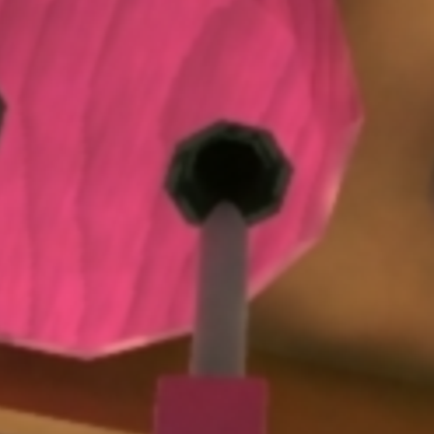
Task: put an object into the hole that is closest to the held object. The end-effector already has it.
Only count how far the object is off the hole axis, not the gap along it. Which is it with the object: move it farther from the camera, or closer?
Move it closer to the camera, 2.3 mm.

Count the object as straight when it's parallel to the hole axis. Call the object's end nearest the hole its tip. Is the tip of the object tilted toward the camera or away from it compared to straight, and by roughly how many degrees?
Toward the camera, 2°

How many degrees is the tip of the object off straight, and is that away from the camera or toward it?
2°, toward the camera

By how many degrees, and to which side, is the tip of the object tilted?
6° to the right
